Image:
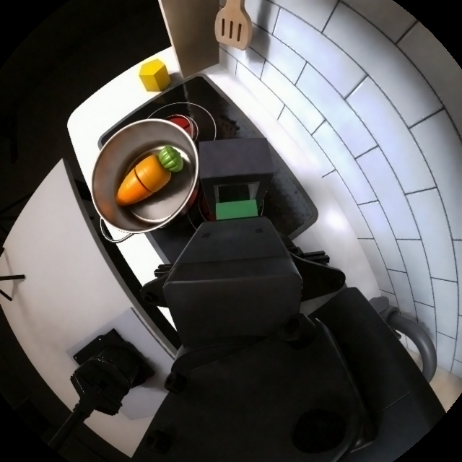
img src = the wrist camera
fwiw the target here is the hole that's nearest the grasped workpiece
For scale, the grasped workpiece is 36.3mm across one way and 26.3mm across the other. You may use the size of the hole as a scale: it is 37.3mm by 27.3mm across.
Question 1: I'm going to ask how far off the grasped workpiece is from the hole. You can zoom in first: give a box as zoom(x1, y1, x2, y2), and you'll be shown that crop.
zoom(180, 150, 280, 250)
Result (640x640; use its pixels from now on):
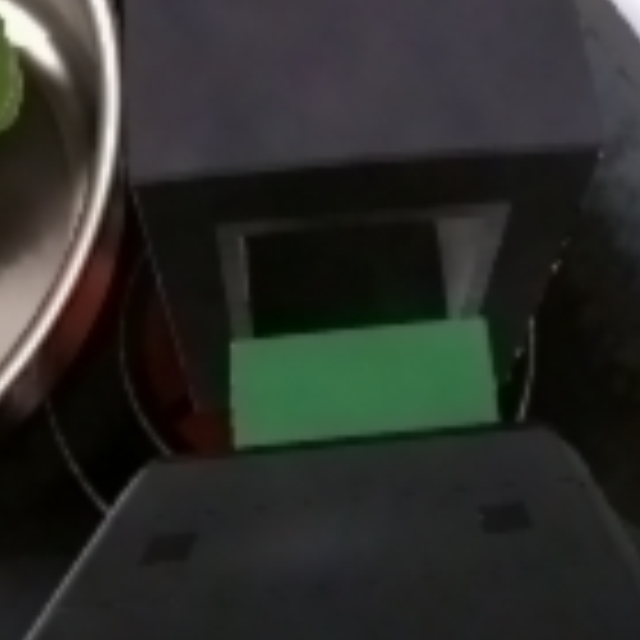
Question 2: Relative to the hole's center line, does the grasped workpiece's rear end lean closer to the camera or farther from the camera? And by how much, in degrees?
9° closer
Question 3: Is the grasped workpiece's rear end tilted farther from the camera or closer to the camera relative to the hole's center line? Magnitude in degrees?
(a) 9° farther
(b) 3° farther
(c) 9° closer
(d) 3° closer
c
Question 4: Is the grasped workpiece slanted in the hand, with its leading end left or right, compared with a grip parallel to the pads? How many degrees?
Unclear from this view: somewhere between 28° left and 11° right. A closer look or another angle would help.
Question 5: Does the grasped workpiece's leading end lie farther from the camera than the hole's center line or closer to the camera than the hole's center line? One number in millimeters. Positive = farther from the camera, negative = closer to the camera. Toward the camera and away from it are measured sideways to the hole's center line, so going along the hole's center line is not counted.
-4.5
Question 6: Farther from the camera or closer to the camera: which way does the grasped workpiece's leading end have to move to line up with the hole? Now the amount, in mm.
4.5 mm farther
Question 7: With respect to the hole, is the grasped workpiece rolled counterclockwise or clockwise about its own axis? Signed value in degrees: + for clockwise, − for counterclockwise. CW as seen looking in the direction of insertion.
-5
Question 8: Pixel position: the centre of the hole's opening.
(358, 295)
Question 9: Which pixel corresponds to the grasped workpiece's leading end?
(368, 409)
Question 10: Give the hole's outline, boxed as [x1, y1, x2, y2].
[238, 216, 487, 359]
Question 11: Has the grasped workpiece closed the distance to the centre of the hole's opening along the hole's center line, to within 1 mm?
No
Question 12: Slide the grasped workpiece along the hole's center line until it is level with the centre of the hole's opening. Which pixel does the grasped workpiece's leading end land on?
(354, 280)
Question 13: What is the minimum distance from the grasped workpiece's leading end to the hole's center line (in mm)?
4.5
